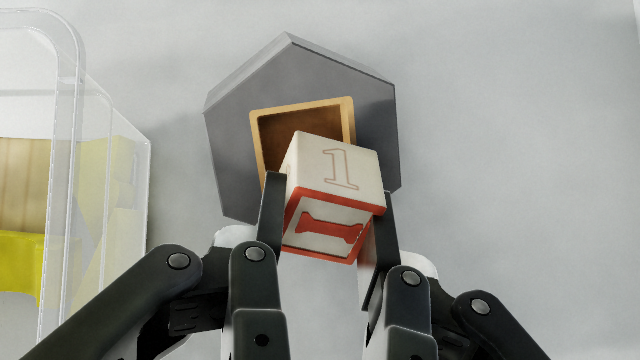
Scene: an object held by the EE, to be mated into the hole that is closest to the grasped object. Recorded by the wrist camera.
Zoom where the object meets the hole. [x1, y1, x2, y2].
[170, 70, 410, 310]
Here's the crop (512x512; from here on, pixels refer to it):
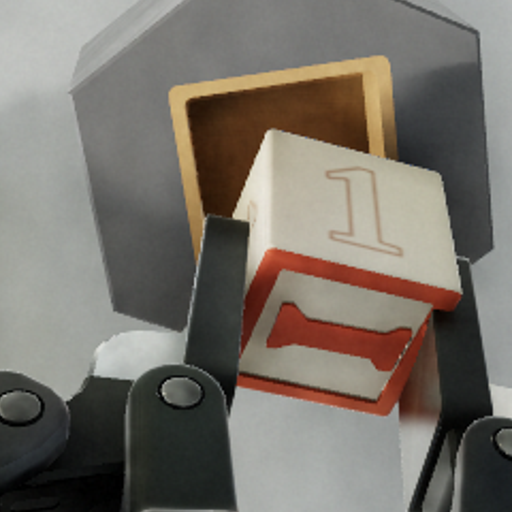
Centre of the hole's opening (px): (292, 175)
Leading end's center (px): (325, 214)
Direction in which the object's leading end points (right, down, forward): [-0.03, -0.66, 0.75]
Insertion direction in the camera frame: [-0.13, -0.36, 0.92]
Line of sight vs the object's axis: 40 degrees
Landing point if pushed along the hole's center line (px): (318, 196)

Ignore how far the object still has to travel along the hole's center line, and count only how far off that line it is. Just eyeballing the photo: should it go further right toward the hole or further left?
It should go further left.

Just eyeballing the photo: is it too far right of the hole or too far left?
It's too far right.

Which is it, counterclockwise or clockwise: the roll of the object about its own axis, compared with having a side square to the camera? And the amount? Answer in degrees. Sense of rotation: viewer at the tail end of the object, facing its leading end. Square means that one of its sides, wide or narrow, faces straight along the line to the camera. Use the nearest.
22 degrees clockwise

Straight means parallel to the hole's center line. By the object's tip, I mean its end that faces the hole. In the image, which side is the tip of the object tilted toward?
Right

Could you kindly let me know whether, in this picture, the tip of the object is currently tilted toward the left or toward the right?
The tip is tilted toward the right.

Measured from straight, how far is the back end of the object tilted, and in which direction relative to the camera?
17°, away from the camera

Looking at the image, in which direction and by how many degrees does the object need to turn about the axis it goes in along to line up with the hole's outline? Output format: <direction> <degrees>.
counterclockwise 25

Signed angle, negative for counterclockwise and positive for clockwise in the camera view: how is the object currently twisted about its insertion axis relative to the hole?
25°

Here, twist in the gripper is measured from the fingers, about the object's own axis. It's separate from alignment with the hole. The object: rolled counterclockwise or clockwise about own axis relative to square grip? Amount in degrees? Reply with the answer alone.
7 degrees clockwise

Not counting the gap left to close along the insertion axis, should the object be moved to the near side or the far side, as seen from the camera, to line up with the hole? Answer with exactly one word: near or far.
near

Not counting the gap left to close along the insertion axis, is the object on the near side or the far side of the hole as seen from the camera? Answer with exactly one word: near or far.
far
